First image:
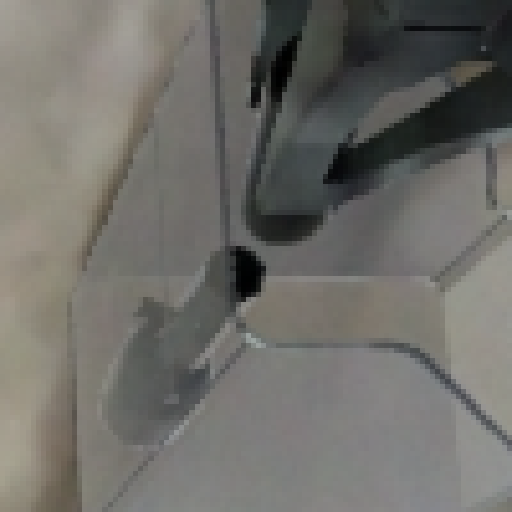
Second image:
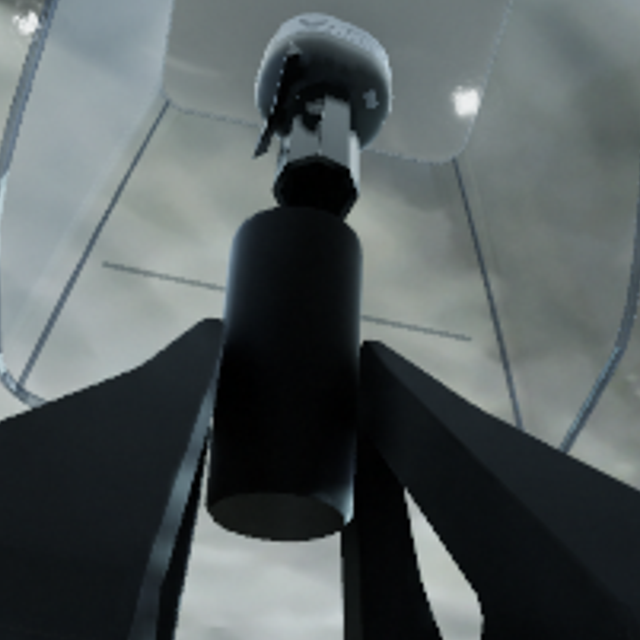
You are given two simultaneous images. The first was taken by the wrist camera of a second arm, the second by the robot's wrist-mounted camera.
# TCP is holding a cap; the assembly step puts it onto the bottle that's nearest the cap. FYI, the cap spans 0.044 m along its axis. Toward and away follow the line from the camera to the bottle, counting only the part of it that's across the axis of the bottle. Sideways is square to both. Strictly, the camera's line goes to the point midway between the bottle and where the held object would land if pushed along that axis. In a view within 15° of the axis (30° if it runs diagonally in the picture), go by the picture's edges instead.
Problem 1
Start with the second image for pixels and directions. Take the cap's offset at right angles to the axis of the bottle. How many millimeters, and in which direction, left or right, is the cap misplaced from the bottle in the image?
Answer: 2.2 mm, left
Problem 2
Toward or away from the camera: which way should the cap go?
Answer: Away from the camera
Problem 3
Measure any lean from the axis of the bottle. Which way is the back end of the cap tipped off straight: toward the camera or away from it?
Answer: The back end is tipped away from the camera.
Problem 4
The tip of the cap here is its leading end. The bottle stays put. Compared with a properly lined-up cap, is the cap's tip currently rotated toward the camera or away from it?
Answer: The tip is rotated 18° toward the camera.
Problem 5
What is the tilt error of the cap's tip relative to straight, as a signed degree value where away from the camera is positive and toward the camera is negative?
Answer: -18°
